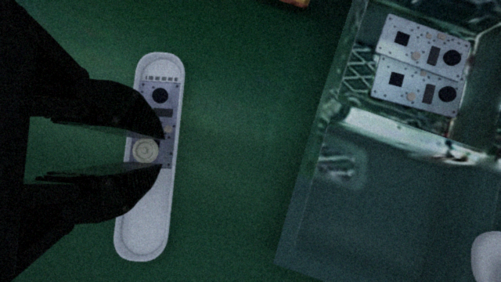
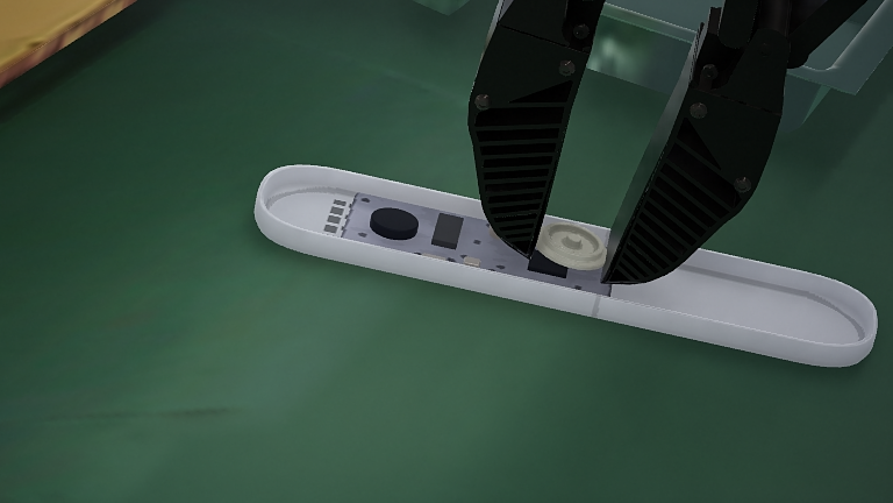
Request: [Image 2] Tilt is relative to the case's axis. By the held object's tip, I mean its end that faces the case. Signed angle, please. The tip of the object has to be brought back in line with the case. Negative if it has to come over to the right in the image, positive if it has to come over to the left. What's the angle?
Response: -5.5°
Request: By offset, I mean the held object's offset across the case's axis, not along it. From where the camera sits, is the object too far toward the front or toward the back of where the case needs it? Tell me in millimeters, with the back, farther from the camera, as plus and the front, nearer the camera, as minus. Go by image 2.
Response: -2.1 mm
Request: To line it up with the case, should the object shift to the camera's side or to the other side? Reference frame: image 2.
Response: the other side
